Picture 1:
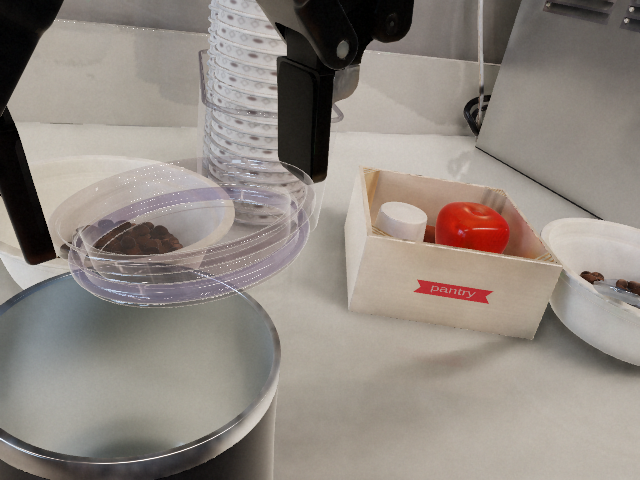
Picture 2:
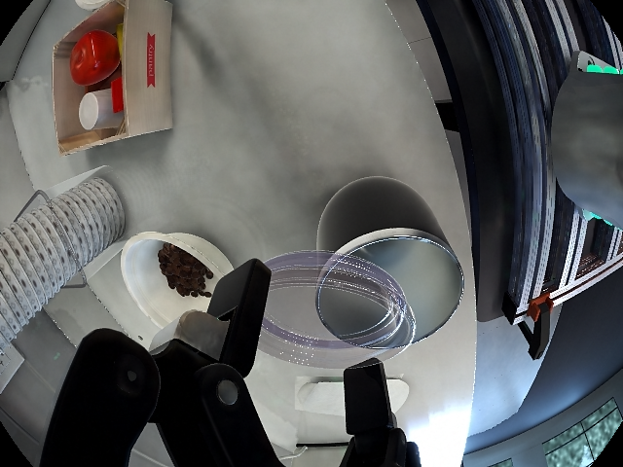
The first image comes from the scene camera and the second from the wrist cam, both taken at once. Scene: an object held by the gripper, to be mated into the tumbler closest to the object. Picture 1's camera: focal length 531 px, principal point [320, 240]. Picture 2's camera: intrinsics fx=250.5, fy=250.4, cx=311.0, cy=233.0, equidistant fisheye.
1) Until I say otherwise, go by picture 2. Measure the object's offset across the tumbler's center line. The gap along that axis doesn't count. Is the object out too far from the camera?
No
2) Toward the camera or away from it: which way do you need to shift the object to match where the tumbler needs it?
Away
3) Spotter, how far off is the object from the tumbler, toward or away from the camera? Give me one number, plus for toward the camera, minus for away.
+13.0 mm
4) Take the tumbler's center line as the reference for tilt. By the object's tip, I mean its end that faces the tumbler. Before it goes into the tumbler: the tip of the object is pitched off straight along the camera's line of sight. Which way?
Toward the lens
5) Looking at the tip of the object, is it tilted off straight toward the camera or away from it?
Toward
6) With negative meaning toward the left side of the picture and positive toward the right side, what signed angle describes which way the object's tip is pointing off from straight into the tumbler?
+3°
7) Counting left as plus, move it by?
-32.7 mm
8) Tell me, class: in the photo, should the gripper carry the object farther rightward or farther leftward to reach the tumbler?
It should carry it farther rightward.
